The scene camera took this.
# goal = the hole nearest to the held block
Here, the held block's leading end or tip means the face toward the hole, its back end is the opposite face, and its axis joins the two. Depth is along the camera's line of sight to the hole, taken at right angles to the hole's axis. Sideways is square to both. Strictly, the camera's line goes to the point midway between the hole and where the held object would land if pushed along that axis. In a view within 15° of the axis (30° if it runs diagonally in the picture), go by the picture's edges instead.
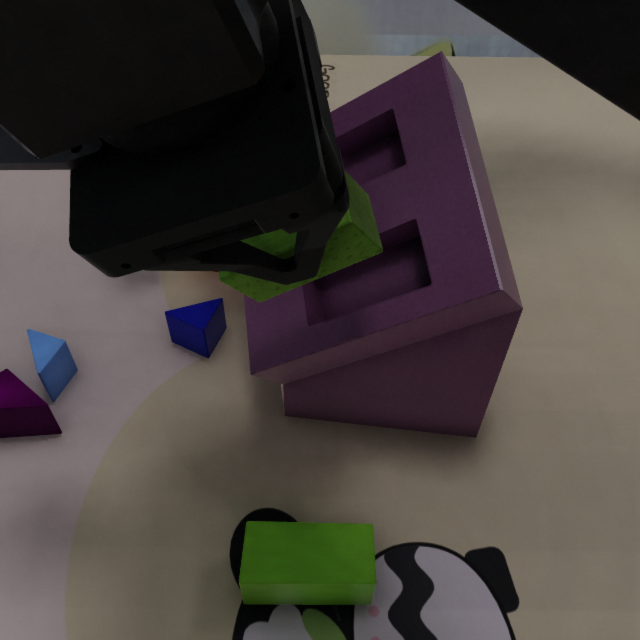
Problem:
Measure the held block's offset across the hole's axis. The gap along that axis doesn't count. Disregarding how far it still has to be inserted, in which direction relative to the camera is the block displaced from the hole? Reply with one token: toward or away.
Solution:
toward

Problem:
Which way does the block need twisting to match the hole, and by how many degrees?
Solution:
Clockwise, 3°

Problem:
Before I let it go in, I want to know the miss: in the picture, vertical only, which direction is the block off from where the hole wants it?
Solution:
Down

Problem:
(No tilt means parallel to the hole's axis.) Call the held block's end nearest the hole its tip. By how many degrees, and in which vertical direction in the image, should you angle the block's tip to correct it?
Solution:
4° up

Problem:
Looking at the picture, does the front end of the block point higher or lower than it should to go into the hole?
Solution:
lower

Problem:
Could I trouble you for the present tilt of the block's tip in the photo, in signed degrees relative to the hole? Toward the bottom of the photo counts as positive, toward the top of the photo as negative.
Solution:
+4°
